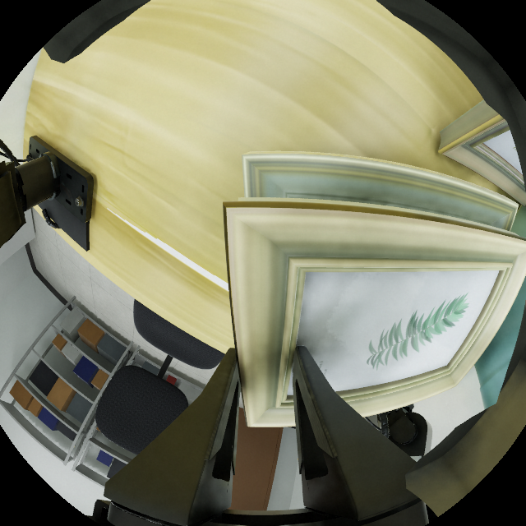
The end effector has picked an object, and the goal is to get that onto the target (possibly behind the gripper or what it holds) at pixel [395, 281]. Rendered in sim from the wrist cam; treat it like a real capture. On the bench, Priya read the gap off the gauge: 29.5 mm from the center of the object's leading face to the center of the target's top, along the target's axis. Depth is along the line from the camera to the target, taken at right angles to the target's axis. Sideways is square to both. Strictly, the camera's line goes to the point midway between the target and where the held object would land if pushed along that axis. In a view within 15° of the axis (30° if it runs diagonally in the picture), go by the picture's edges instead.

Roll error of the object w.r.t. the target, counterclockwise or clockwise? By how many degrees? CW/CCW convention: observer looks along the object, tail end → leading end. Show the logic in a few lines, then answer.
Across its leading end, its midline runs from [368, 391] to [443, 215]
Matched to the target, that would run from [370, 391] to [441, 214]
So it's rolled about 2° clockwise
=> Clockwise, 2°
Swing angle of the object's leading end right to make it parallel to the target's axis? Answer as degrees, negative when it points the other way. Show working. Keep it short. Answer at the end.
Leading end at [404, 330]
20 mm back along its center line: [419, 353]
If it were straight, that would be at [412, 357]
The difference has a component of 7.9 px right
At about 1.77 px/mm, that's 7.9 / 1.77 = 4.5 mm
Its tail end leans asin(4.5 / 20) = 13° that way, so its leading end points left
=> 13
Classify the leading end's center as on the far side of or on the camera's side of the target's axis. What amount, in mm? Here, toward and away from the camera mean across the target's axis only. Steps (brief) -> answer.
Leading end at [404, 330], target at [395, 281]
Gap along the axis ≈ 29.5 mm
Pushed straight on, it lands at [392, 297]
Its miss has a component of 13.6 px away from the camera
Scale that way ≈ 1.02 px/mm
Offset = 13.6 / 1.02 = 13.3 mm
=> Far side, 13.3 mm
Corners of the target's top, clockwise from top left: [240, 154], [519, 204], [448, 342], [255, 337]
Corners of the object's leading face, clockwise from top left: [238, 197], [514, 232], [445, 369], [250, 400]
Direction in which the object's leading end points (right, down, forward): [0.01, -0.44, 0.90]
